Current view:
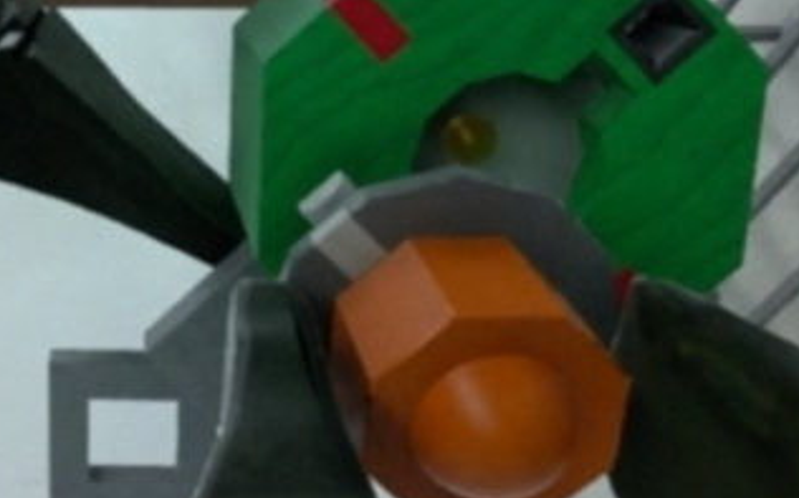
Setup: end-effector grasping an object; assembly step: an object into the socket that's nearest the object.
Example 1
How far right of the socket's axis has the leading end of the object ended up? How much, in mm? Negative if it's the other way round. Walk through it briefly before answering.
Leading end at (404, 270), socket at (508, 166)
Gap along the axis ≈ 7.0 mm
Pushed straight in, it lands at (390, 251)
Its miss has a component of 111.4 px left
Scale that way ≈ 7.43 px/mm
Offset = 111.4 / 7.43 = 15.0 mm
Answer: -15.0

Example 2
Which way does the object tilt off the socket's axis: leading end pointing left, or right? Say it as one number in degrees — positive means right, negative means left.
-1

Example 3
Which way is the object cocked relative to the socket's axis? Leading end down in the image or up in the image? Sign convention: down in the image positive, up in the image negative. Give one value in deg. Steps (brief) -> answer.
Leading end at (404, 270)
30 mm back along its center line: (487, 414)
If it were straight, that would be at (486, 376)
The difference has a component of 40.3 px down in the image
At about 9.07 px/mm, that's 40.3 / 9.07 = 4.4 mm
Its rear end leans asin(4.4 / 30) = 8° that way, so its leading end points up in the image
Answer: -8

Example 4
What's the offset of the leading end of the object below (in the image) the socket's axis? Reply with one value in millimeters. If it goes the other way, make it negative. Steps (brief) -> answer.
Leading end at (404, 270), socket at (508, 166)
Gap along the axis ≈ 7.0 mm
Pushed straight in, it lands at (390, 251)
Its miss has a component of 85.8 px down in the image
Scale that way ≈ 7.11 px/mm
Offset = 85.8 / 7.11 = 12.1 mm
Answer: 12.1

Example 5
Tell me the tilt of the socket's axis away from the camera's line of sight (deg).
25

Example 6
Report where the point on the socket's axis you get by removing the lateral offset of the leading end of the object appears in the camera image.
(528, 181)
